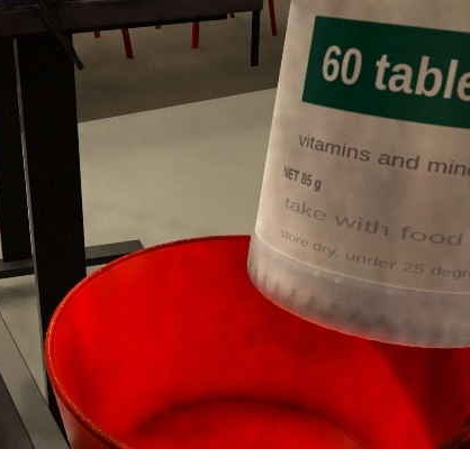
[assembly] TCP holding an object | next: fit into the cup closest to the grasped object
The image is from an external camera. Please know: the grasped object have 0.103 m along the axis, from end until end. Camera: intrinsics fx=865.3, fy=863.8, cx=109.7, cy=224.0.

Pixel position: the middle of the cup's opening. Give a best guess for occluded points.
[257, 336]

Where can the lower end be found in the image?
[375, 301]

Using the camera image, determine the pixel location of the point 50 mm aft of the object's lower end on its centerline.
[424, 52]

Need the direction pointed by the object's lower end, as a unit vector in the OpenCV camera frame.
[-0.11, 0.96, 0.26]

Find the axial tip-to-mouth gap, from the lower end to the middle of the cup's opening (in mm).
12.5 mm

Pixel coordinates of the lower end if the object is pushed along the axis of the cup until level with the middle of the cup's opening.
[369, 352]

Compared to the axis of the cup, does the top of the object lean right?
Yes

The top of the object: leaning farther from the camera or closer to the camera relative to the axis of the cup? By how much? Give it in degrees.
Farther, 13.3 degrees

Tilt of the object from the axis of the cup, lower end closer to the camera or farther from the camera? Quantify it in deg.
Closer, 13.3 degrees

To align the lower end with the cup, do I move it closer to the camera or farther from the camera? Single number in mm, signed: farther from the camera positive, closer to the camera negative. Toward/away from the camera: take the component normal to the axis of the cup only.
2.0

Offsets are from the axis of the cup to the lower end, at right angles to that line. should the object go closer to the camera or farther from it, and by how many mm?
farther from the camera, 2.0 mm
